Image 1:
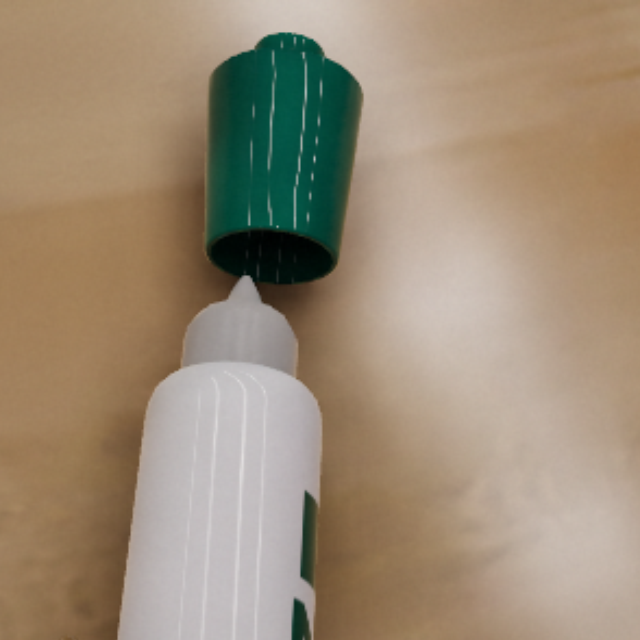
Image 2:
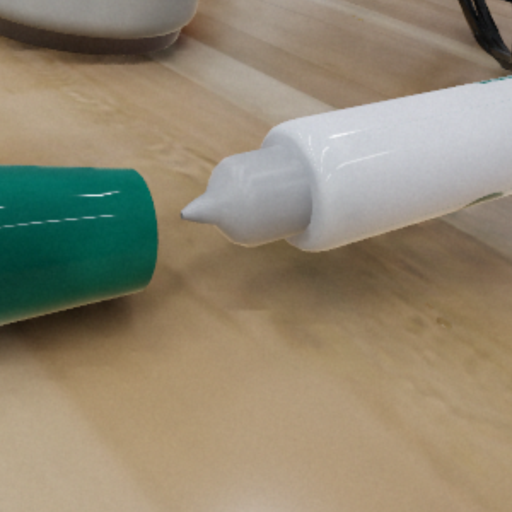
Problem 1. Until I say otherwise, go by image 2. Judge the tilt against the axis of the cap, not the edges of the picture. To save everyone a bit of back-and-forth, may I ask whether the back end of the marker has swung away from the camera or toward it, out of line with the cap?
Toward
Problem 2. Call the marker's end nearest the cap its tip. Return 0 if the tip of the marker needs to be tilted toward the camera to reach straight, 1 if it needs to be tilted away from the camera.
0
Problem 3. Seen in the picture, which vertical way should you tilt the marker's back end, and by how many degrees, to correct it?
Down, 7.8°
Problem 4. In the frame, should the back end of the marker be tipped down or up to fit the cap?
down
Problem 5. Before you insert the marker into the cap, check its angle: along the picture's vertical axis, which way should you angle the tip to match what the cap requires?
Up
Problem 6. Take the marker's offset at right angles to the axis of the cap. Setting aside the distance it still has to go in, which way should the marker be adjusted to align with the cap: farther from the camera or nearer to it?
Farther
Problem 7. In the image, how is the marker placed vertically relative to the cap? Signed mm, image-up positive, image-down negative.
+1.0 mm
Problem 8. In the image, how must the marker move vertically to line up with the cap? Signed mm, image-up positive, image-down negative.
-1.0 mm
